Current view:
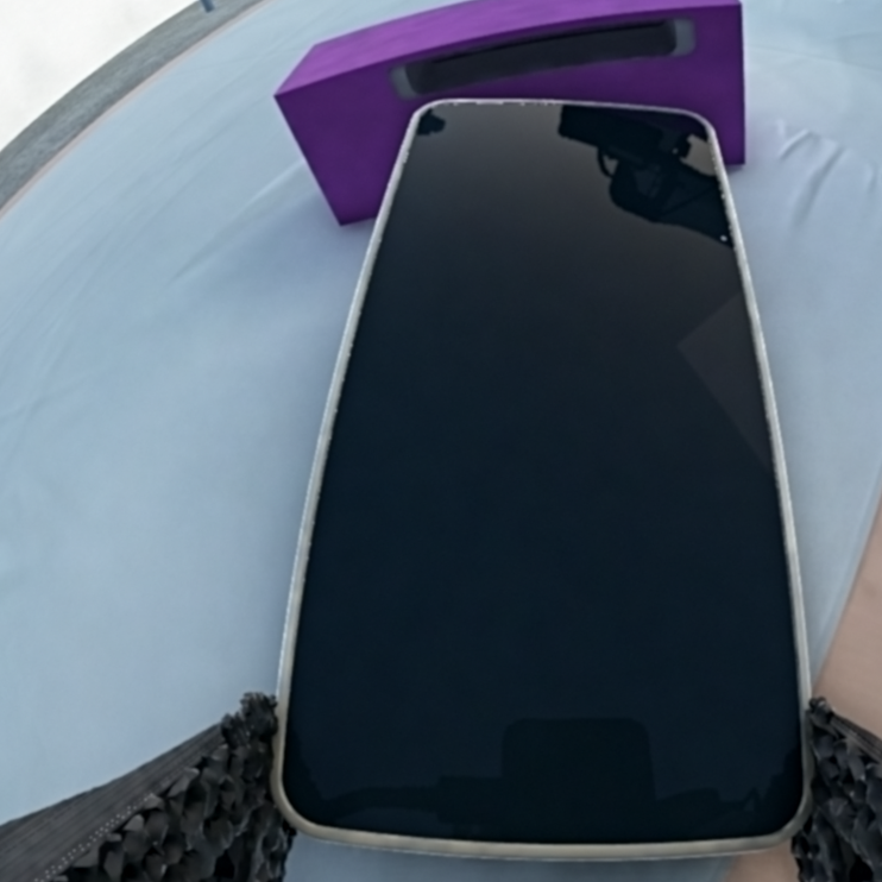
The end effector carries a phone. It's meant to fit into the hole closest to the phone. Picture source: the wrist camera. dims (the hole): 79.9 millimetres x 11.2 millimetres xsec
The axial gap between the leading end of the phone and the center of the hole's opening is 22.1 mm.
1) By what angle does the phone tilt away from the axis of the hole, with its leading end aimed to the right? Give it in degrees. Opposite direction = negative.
0
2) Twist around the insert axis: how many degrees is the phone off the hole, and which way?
13°, clockwise
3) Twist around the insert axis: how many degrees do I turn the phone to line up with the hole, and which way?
13°, counterclockwise
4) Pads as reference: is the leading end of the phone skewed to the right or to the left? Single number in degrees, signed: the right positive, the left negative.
1
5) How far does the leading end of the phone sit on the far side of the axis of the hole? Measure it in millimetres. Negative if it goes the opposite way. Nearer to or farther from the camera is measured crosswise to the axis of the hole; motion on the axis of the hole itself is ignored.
9.3
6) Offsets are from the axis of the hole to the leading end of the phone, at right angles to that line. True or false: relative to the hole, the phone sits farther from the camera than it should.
True
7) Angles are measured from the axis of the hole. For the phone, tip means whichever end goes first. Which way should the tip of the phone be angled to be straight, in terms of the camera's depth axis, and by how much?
Away from the camera, 4°
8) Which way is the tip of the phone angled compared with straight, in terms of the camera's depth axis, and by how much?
Toward the camera, 4°
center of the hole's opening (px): [538, 53]
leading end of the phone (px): [563, 114]
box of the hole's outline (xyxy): [403, 19, 678, 96]
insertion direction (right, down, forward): [0.00, -0.86, 0.50]
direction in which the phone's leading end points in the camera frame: [0.01, -0.90, 0.44]
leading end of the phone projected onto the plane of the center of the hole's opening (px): [564, 82]
